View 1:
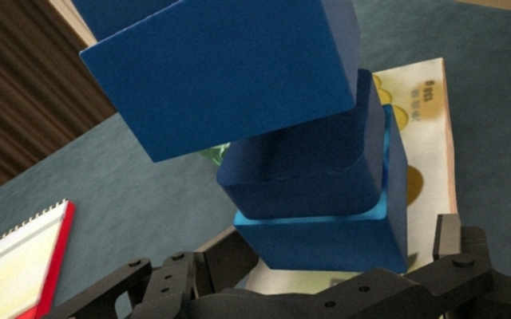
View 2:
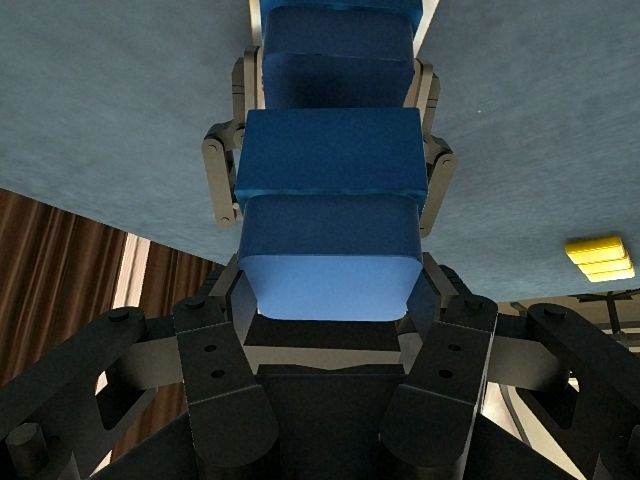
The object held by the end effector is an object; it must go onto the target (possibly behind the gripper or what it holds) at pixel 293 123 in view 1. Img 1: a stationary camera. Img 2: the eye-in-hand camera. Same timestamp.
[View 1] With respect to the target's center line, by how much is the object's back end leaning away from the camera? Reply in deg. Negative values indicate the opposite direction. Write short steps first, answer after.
If it were straight, the object would be seen about 64° from end-on
It's seen about 72° from end-on
Its back end leans 72 - 64 = 8° farther from the camera, so its leading end points closer to the camera
So: 8

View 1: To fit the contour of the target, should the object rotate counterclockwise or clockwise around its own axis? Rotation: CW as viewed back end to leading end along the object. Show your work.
Across its leading end, its midline runs from [191, 114] to [358, 59]
Matched to the target, that would run from [195, 110] to [358, 63]
So it's rolled about 6° counterclockwise
So: Clockwise

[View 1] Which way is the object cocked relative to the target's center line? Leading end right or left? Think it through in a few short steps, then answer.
Leading end at [265, 90]
20 mm back along its center line: [240, 35]
If it were straight, that would be at [238, 39]
The difference has a component of 4.0 px right
At about 3.2 px/mm, that's 4.0 / 3.2 = 1.2 mm
Its back end leans asin(1.2 / 20) = 3° that way, so its leading end points left
So: Left

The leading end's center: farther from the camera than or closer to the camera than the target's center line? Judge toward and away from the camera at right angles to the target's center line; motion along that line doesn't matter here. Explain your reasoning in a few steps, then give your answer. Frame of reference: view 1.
View 1: leading end at [265, 90], target at [293, 123]
View 2: leading end at [333, 165], target at [333, 107]
Let g be the gap along the axis, d the offset away from view 1's camera, and s the offset to the right in view 1
s ≈ -3.2 mm
In view 1 it looks 14.6 mm out along the axis: 0.84 g + 0.55 d + 0.01 s = 14.6
In view 2 it looks 23.7 mm out along the axis: 0.79 g - 0.56 d - 0.26 s = 23.7
Solving: g = 23.0 mm, d = -8.5 mm
So: Closer

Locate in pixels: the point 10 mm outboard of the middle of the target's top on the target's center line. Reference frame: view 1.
[283, 104]

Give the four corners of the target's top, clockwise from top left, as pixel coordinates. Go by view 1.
[251, 95], [373, 63], [362, 169], [208, 187]

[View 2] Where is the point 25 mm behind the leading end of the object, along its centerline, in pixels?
[332, 213]

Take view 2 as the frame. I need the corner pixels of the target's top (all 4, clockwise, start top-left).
[258, 50], [421, 61], [387, 149], [267, 142]

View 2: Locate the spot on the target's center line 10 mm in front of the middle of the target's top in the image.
[333, 127]

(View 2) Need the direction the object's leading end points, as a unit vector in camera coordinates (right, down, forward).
[0.03, -0.87, 0.50]

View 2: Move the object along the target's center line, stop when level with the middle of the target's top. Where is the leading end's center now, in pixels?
[334, 120]

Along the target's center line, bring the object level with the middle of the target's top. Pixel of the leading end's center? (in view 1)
[291, 138]

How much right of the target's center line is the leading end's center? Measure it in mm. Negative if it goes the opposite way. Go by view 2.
0.6

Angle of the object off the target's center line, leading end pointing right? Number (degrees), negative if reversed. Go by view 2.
0
